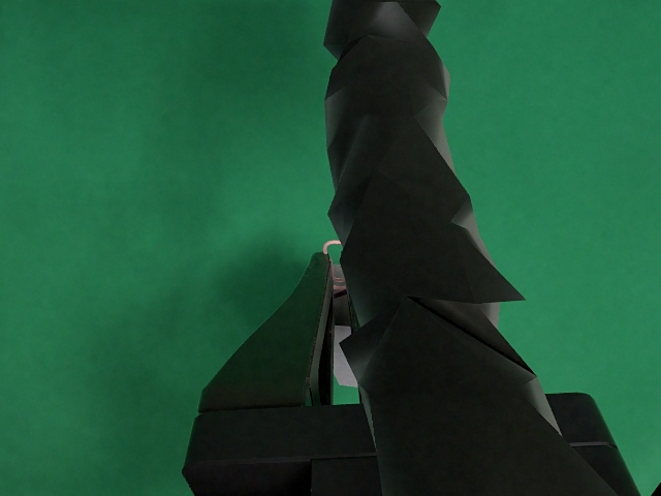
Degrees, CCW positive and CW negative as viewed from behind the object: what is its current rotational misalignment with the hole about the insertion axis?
-14°
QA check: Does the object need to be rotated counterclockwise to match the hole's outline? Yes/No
Yes
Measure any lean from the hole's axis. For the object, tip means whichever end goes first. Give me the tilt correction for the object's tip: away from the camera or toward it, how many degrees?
Toward the camera, 16°
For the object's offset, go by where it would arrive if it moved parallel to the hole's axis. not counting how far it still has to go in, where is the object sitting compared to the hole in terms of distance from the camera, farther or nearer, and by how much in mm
farther, 2 mm
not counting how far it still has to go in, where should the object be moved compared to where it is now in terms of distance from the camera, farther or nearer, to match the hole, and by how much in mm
nearer, 2 mm
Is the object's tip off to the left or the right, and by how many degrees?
The left, 8°
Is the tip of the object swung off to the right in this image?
No.
